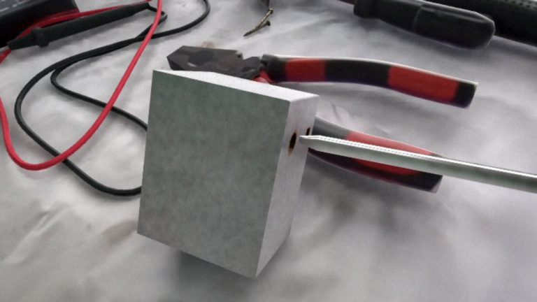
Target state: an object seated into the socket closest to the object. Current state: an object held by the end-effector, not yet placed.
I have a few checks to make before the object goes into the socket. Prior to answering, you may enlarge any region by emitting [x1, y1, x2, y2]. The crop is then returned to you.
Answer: [260, 80, 380, 200]
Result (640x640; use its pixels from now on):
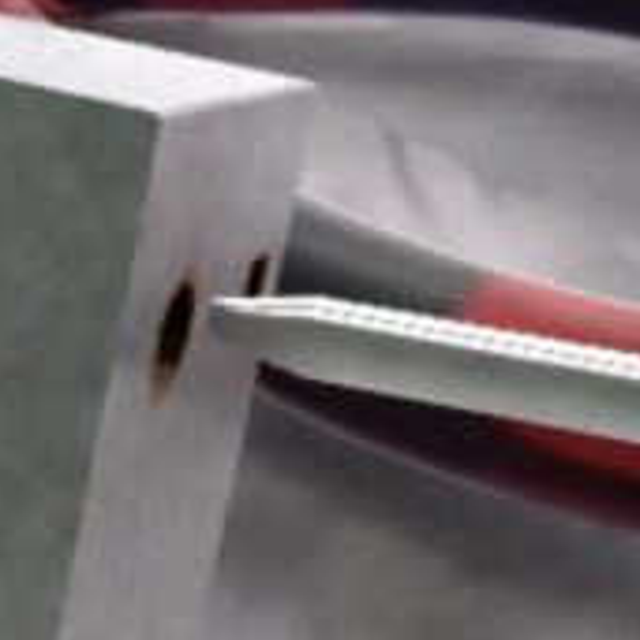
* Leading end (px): [213, 317]
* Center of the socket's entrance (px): [174, 335]
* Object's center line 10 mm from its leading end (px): [375, 348]
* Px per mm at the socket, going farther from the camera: 3.9
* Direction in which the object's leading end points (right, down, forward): [-0.92, -0.19, 0.35]
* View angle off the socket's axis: 76 degrees
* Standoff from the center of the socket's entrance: 3 mm
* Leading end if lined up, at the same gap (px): [215, 346]
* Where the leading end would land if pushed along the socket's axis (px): [171, 306]

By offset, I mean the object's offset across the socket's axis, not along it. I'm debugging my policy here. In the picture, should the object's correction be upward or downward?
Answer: Downward

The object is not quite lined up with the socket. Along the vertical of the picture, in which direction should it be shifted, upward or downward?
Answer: Downward

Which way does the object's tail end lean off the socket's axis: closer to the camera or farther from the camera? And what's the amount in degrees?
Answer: 3 degrees closer

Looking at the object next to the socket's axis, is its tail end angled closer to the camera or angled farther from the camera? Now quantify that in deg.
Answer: 3 degrees closer

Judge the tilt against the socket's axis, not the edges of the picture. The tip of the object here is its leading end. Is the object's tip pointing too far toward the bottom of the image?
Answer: Yes

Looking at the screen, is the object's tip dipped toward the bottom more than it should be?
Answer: Yes
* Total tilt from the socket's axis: 5 degrees
